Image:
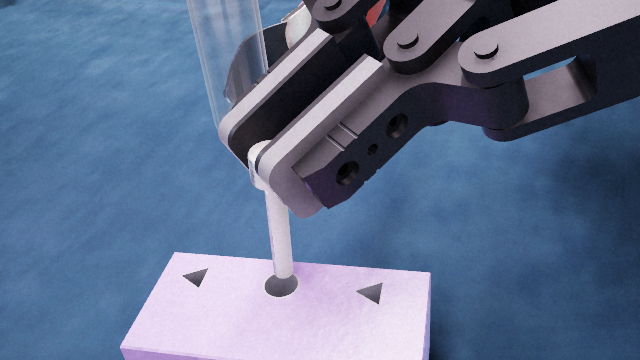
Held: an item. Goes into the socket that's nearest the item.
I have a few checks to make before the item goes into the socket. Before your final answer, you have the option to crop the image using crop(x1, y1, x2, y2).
crop(200, 170, 340, 310)
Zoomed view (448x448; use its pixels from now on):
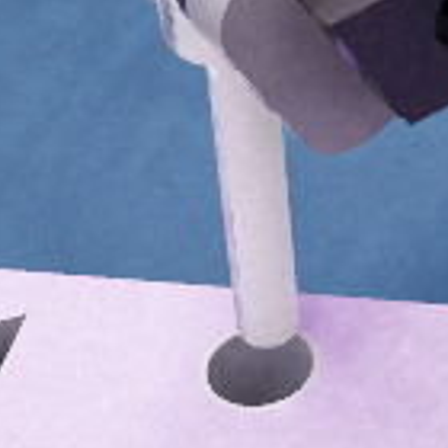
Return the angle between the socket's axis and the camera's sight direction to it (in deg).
45
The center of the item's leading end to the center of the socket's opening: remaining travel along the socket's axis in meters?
0.001 m
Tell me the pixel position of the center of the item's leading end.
[268, 327]
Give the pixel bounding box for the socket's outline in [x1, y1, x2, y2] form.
[206, 327, 314, 407]
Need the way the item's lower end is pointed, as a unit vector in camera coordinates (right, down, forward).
[0.04, 0.79, 0.61]
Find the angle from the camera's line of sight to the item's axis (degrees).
44
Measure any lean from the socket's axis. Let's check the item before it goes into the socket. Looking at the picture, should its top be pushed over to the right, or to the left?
Left
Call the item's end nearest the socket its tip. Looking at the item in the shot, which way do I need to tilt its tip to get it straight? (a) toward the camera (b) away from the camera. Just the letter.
a
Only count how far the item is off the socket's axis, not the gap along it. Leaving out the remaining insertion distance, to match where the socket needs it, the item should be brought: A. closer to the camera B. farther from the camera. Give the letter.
A
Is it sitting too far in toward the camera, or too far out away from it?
Too far out away from it
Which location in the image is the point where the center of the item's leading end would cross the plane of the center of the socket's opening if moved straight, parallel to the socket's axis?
[269, 334]
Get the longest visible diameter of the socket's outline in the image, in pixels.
109
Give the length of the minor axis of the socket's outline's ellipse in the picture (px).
77
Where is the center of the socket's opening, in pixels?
[260, 366]
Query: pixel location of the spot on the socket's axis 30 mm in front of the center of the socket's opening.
[209, 98]
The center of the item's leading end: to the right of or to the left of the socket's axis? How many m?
0.001 m right
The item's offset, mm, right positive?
1 mm
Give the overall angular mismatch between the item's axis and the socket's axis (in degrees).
4
